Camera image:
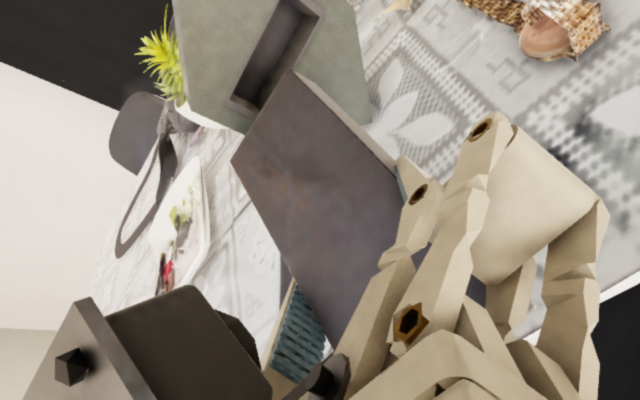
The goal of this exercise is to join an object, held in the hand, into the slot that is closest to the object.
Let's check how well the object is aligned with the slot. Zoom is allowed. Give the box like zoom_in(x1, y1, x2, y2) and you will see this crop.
zoom_in(110, 0, 460, 350)
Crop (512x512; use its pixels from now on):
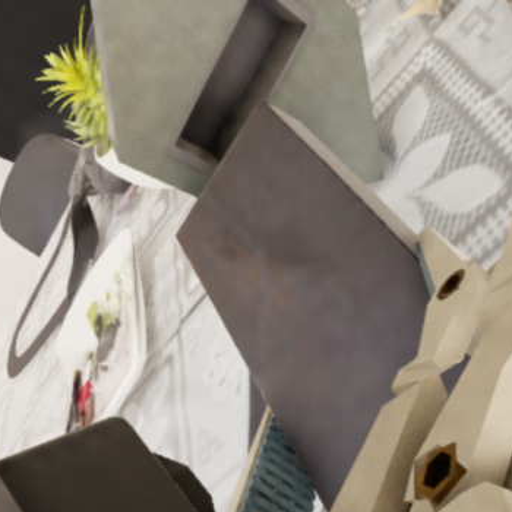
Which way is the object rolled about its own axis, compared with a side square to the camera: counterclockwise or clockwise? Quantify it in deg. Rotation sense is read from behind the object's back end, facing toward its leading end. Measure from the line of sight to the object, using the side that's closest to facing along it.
Counterclockwise, 26 deg
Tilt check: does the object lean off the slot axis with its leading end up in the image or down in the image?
Up
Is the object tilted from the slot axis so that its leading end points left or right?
Left
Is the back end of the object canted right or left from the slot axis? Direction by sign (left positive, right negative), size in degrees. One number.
-6
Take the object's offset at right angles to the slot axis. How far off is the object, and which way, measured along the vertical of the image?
30 mm toward the bottom
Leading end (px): [235, 179]
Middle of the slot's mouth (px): [240, 85]
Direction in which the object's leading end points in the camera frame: [-0.49, -0.68, 0.54]
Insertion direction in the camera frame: [-0.40, -0.52, 0.75]
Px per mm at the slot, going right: 2.3
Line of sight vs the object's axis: 41 deg
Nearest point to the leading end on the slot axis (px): [261, 100]
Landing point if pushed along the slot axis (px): [217, 158]
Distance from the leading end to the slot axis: 32 mm
